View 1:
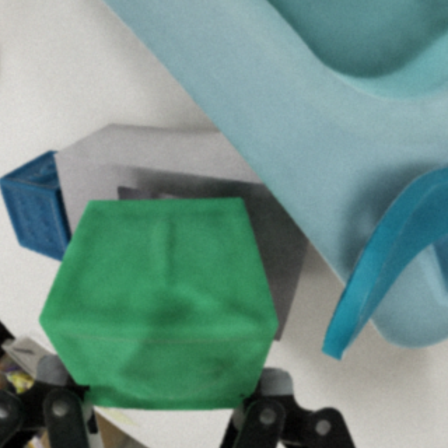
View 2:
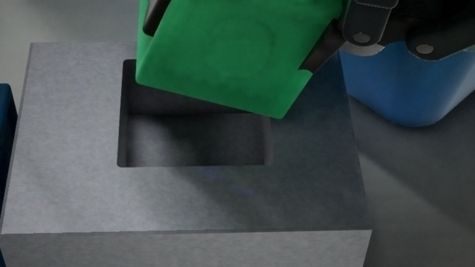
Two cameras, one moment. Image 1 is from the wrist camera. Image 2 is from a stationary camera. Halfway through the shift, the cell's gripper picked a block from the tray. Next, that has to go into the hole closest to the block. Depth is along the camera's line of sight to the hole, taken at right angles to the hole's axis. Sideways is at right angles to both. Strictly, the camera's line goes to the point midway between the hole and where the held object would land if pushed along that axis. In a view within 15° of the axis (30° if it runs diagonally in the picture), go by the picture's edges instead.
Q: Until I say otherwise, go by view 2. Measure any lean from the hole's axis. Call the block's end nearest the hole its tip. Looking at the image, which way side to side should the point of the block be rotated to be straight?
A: Right
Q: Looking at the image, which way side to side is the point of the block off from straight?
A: Left
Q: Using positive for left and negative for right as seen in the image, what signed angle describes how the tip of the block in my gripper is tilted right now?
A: 21°
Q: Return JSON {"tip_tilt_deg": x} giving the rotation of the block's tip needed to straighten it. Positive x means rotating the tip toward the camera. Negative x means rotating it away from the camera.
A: {"tip_tilt_deg": 2}
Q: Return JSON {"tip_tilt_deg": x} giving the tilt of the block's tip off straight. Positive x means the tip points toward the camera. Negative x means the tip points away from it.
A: {"tip_tilt_deg": -2}
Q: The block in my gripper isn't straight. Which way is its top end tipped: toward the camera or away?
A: Toward the camera.
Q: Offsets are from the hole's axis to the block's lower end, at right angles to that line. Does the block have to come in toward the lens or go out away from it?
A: in
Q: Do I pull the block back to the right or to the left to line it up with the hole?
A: left
